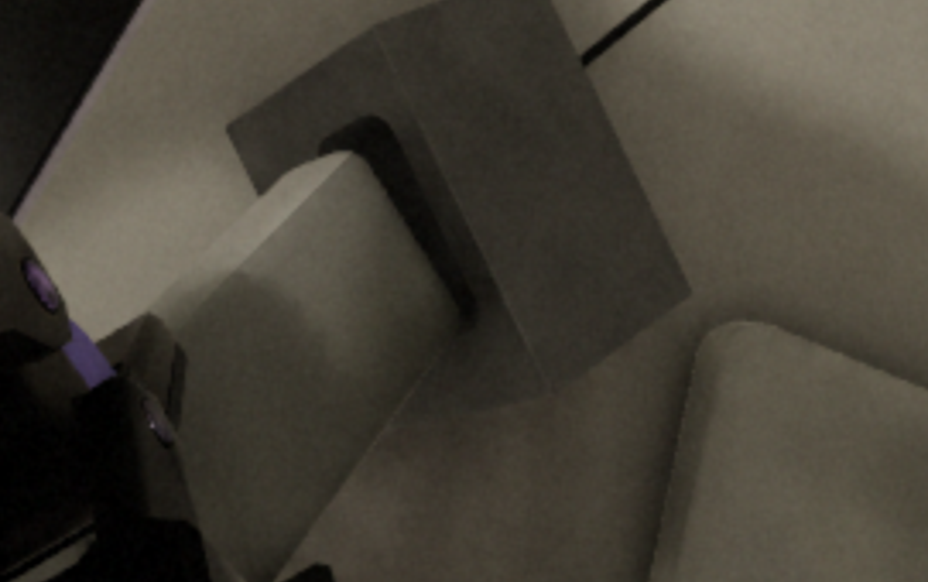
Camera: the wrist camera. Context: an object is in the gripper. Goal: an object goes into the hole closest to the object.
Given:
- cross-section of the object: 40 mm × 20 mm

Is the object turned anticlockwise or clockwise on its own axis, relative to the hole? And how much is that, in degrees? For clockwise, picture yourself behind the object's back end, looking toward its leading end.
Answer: 6.4° clockwise
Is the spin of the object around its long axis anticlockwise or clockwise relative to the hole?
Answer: clockwise
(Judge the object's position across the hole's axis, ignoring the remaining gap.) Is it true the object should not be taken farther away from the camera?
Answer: No
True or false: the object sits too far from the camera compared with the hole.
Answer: False
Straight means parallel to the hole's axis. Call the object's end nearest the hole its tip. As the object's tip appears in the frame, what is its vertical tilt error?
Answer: Tip tilted up
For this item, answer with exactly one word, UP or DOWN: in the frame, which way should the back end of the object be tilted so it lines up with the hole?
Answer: UP
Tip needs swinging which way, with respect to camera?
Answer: Toward the camera.
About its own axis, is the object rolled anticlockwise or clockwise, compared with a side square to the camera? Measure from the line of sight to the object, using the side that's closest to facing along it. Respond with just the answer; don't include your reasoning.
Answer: clockwise
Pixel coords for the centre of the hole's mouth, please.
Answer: (395,233)
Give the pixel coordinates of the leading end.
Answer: (382,240)
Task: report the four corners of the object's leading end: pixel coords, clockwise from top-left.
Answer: (295,168), (361,142), (468,313), (400,329)
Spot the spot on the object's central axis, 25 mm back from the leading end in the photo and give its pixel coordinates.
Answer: (310,322)
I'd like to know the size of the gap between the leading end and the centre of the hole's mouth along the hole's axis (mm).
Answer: 5
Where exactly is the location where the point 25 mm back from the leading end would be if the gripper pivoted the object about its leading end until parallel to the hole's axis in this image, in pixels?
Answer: (280,294)
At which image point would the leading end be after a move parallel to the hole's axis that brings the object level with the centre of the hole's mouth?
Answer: (401,230)
